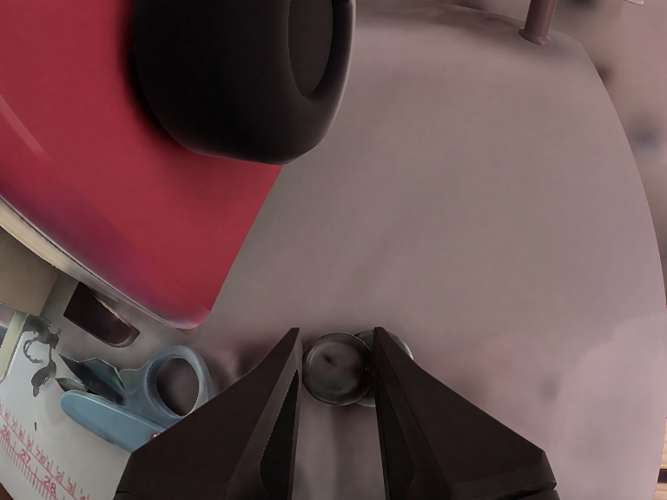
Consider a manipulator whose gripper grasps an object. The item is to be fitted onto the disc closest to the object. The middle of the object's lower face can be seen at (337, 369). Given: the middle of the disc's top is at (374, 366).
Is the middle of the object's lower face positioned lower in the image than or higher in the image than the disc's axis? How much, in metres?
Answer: lower, 0.0010 m

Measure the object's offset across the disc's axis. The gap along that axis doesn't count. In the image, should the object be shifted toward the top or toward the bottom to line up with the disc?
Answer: Toward the top
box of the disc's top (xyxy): [334, 329, 413, 405]
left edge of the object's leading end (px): (300, 369)
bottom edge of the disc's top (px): (375, 406)
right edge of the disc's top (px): (414, 364)
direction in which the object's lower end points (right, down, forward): [0.02, 0.48, 0.87]

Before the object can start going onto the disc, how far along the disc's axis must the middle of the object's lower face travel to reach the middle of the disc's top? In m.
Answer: Unclear from nearly end-on: roughly 0.0000 to 0.0140 m. A look from the side would settle it.
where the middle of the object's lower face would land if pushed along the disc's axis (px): (338, 370)
